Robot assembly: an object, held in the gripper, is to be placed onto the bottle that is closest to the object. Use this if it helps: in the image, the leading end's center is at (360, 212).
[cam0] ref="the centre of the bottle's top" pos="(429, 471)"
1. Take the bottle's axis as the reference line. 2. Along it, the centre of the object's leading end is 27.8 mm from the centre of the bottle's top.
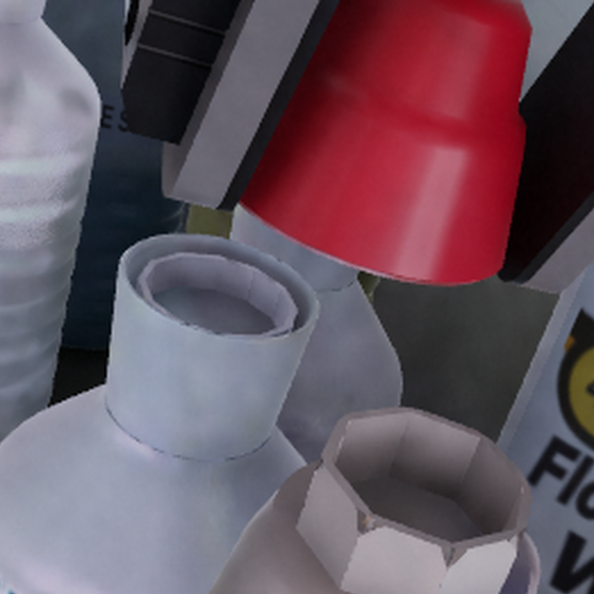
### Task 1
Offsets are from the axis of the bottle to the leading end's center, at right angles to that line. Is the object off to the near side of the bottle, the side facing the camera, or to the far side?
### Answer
far
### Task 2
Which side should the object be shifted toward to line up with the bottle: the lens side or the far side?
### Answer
the lens side
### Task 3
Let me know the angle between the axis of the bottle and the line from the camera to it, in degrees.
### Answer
55
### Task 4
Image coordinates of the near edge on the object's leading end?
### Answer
(331, 264)
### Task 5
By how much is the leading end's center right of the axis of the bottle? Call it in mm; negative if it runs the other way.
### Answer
-18.3
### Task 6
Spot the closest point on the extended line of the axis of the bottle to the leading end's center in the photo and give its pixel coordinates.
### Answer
(505, 283)
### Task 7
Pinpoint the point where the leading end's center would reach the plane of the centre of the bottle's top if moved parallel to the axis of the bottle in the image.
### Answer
(300, 404)
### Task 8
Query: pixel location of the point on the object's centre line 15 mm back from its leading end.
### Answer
(404, 90)
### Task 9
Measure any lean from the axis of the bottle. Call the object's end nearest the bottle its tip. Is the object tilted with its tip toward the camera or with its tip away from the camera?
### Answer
It's tilted 4° with its tip toward the camera.
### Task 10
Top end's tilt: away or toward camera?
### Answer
away
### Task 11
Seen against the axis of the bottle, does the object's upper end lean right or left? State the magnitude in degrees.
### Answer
2° right
